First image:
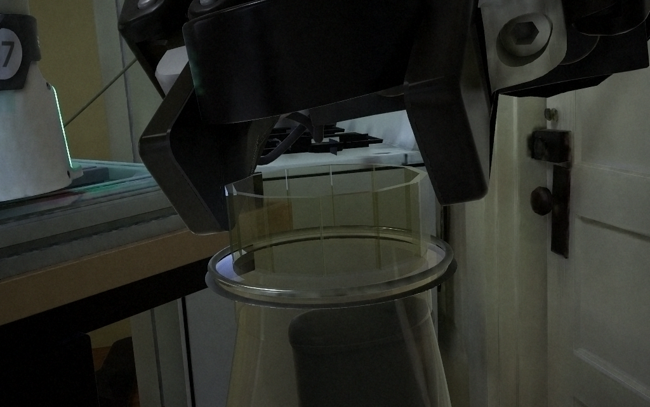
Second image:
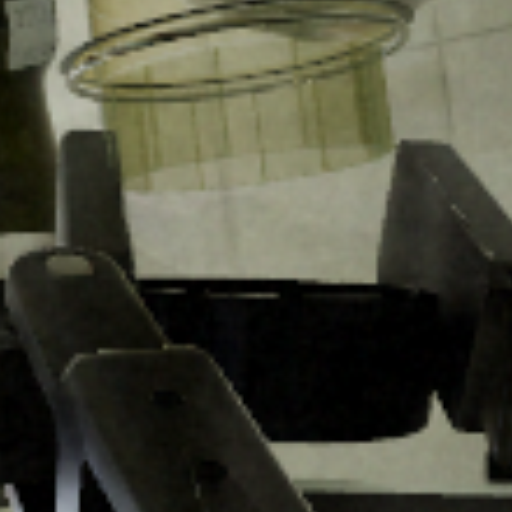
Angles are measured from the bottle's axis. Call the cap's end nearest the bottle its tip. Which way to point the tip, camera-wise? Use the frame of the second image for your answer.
Away from the camera.
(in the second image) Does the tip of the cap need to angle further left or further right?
Further left
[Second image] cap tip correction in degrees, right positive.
-9
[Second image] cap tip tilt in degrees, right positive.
9
